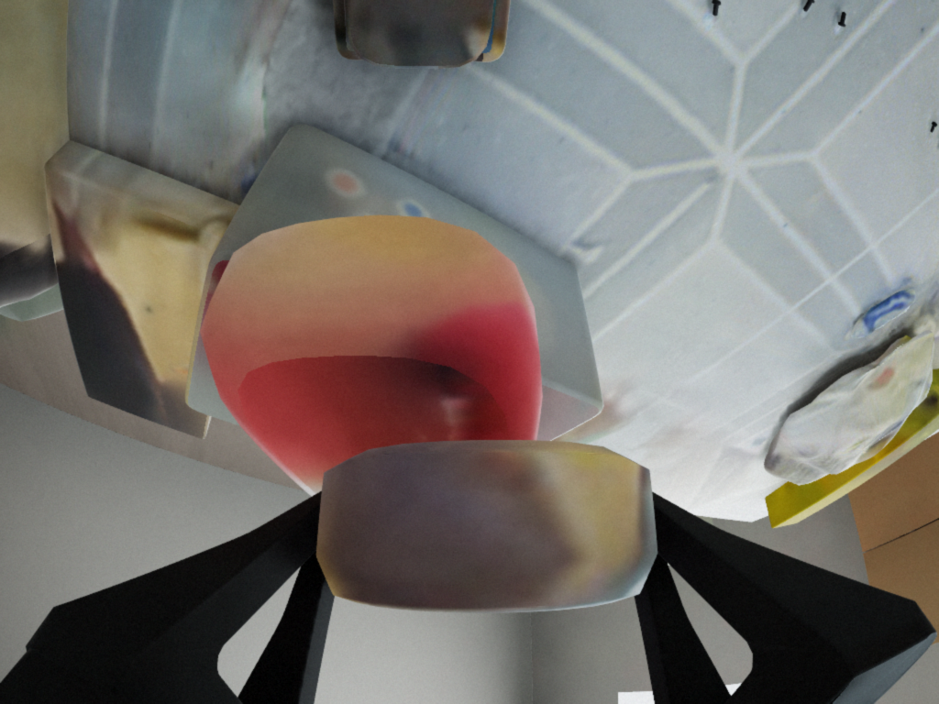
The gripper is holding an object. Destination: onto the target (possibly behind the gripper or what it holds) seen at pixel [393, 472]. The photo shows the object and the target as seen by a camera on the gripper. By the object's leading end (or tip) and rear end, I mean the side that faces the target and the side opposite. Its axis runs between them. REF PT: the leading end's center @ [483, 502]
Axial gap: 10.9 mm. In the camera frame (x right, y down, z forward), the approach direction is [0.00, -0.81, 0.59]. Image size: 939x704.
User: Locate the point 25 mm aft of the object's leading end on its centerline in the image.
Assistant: [483, 588]
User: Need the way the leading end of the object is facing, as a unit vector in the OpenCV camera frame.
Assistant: [0.01, -0.87, 0.48]
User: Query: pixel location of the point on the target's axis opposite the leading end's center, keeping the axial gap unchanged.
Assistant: [391, 505]
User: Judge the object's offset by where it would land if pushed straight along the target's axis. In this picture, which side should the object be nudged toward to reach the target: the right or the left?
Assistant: It should be nudged toward the left.
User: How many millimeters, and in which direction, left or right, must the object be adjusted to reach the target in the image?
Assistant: 27.0 mm, left
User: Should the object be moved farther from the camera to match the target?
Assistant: Yes
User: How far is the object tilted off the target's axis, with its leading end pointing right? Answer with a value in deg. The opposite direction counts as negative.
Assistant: 0
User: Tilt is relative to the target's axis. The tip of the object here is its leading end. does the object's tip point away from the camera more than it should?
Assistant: no
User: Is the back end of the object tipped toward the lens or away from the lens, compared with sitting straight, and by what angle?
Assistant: Away from the lens, 7°
